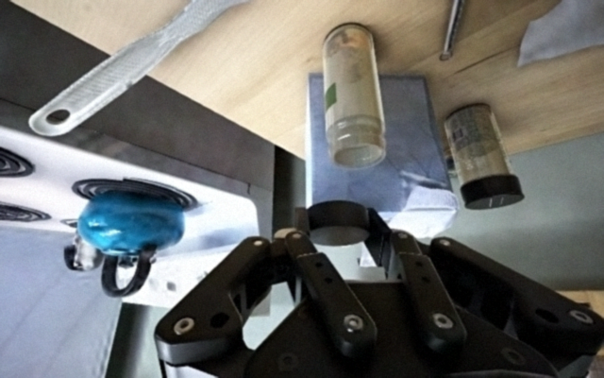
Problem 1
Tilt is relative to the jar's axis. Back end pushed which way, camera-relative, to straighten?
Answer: Away from the camera.
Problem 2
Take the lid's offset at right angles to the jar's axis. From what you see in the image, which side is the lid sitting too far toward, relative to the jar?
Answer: The left
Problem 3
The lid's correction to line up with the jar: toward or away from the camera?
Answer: Toward
